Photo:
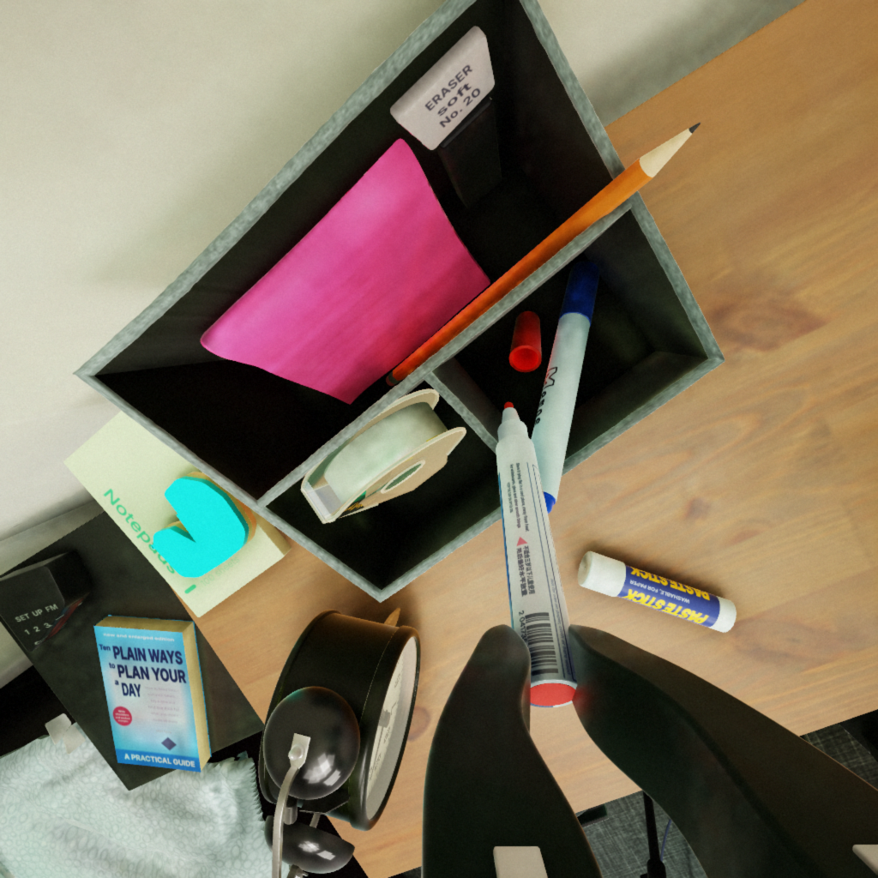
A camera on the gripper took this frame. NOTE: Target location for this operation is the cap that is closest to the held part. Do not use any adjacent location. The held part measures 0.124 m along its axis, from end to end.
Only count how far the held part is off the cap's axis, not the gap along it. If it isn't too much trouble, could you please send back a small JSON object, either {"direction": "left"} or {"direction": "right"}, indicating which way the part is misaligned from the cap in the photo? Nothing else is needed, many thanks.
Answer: {"direction": "left"}

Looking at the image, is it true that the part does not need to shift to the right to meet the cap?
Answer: No

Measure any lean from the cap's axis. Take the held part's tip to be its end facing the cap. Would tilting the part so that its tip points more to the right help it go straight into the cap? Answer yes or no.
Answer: yes

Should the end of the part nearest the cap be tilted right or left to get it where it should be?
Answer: right

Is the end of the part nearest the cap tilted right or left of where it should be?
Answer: left

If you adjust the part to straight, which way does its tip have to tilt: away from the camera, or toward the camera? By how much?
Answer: Toward the camera, 2 degrees

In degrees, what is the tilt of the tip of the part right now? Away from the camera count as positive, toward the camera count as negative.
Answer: +2°

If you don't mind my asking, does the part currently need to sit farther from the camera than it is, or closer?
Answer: closer
